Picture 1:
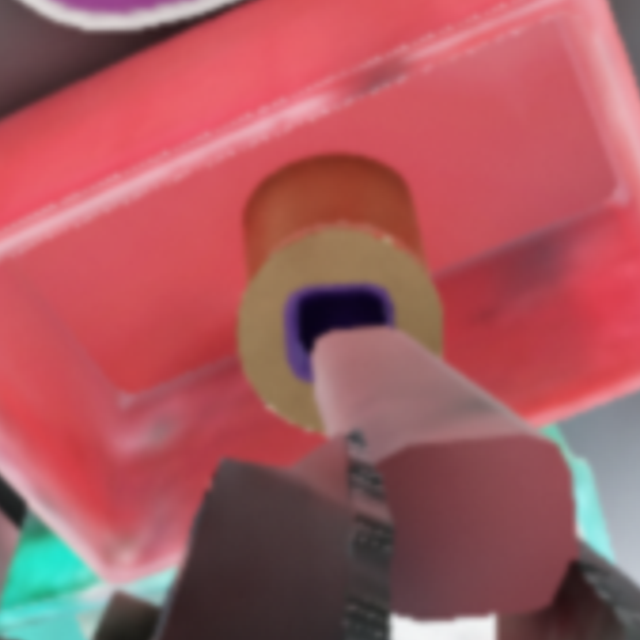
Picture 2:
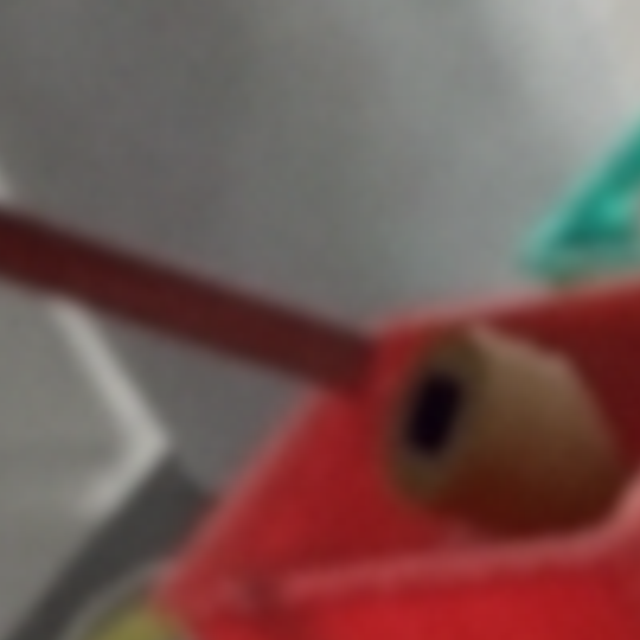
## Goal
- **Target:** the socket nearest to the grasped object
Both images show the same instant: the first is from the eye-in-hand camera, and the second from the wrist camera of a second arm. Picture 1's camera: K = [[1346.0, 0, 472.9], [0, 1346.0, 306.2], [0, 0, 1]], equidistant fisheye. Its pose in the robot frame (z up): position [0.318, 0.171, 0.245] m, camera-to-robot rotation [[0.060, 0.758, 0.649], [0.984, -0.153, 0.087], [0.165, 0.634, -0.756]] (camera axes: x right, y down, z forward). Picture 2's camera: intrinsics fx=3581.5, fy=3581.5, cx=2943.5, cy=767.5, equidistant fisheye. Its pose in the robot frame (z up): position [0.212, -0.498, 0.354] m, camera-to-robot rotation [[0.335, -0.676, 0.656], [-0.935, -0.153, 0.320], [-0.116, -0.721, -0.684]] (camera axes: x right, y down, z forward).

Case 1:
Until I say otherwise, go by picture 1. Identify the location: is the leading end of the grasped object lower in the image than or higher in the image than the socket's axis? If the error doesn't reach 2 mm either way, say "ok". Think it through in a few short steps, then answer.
Leading end at (362, 371), socket at (340, 333)
Gap along the axis ≈ 19.9 mm
Pushed straight in, it lands at (362, 353)
Its miss has a component of 20.9 px down in the image
Scale that way ≈ 5.46 px/mm
Offset = 20.9 / 5.46 = 3.8 mm
Answer: Lower
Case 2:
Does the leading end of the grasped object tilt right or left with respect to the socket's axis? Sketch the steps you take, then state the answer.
Leading end at (362, 371)
50 mm back along its center line: (389, 410)
If it were straight, that would be at (362, 432)
The difference has a component of 27.9 px right
At about 7.68 px/mm, that's 27.9 / 7.68 = 3.6 mm
Its back end leans asin(3.6 / 50) = 4° that way, so its leading end points left
Answer: Left
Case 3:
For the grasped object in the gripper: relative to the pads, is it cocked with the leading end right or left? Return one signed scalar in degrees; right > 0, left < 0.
-1
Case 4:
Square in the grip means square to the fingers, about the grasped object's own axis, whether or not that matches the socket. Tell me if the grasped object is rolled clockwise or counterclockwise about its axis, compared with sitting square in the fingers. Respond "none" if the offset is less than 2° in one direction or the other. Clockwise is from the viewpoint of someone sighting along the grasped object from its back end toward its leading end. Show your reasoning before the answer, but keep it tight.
Across its leading end, its midline runs from (313, 375) to (410, 367)
Square in the fingers, that would run from (317, 351) to (406, 390)
So it's rolled about 28° counterclockwise
Answer: Counterclockwise
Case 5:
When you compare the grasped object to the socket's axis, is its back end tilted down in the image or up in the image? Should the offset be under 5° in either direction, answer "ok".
ok
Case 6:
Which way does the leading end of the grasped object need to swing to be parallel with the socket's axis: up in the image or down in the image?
Up
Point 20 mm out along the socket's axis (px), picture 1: (338, 348)
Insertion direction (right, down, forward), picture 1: [-0.08, -0.11, 0.99]
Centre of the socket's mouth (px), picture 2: (433, 414)
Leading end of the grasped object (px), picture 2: (358, 362)
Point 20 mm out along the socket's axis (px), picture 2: (359, 384)
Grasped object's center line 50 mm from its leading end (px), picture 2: (153, 293)
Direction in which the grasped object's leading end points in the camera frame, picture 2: [0.34, 0.19, 0.92]
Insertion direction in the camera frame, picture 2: [0.26, 0.22, 0.94]
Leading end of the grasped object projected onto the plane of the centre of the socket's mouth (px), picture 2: (432, 391)
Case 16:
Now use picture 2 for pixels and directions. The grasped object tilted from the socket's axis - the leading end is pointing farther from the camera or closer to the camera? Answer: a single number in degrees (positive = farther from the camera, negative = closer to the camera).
-4
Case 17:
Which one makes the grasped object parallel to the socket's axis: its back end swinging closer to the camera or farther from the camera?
Closer
